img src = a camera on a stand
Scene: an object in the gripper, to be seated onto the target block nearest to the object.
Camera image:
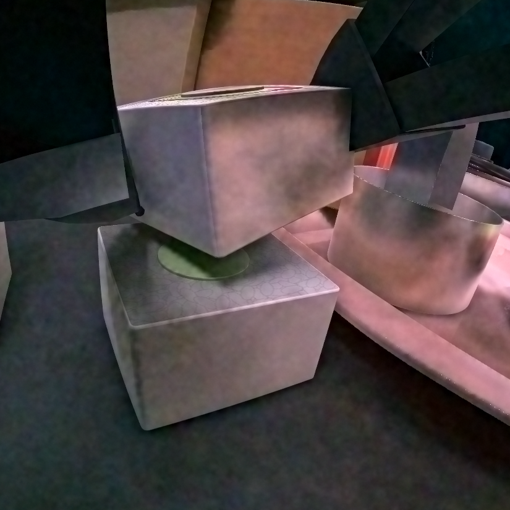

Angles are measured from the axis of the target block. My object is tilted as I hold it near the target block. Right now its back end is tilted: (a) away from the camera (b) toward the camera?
b
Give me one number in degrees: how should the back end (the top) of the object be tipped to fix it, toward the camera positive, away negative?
-3°
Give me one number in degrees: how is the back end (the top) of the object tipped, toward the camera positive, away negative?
+3°
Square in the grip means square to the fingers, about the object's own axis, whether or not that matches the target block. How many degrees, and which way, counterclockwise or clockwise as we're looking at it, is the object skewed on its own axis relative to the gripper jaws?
16 degrees counterclockwise
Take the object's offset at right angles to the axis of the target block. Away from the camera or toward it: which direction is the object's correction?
Toward the camera.
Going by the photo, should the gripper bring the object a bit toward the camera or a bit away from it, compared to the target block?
A bit toward the camera, 12.0 mm.
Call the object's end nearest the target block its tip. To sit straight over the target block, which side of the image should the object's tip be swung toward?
Left
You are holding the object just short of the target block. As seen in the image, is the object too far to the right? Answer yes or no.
Yes
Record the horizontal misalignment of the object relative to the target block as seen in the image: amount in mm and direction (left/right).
3.6 mm right
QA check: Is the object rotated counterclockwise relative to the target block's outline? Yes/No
Yes
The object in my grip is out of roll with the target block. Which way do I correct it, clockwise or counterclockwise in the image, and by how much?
Clockwise, by 15°.
